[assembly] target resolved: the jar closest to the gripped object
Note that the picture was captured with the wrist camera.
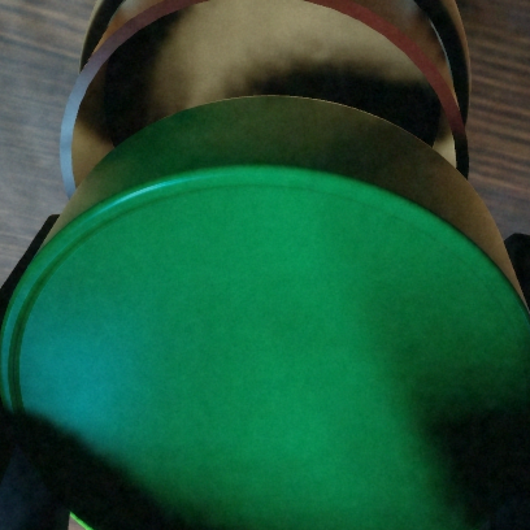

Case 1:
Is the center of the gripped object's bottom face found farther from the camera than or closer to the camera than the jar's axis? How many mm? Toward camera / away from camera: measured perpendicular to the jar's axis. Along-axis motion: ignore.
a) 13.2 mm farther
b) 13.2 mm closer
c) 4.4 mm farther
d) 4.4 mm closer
a
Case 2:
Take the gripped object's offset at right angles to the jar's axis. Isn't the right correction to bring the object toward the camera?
Yes
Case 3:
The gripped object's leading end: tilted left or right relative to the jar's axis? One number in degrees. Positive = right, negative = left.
1
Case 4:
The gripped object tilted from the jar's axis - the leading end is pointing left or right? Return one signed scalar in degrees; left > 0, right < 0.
-1
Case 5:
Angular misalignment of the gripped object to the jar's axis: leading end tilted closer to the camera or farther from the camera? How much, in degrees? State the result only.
Farther, 9 degrees
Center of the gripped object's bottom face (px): [272, 320]
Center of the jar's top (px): [258, 188]
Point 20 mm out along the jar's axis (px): [245, 277]
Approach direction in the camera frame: [0.10, -0.65, 0.75]
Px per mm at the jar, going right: 6.8
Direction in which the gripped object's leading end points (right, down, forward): [0.11, -0.52, 0.85]
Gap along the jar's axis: 13.6 mm
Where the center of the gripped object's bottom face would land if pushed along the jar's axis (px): [277, 260]
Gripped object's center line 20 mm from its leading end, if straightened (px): [262, 433]
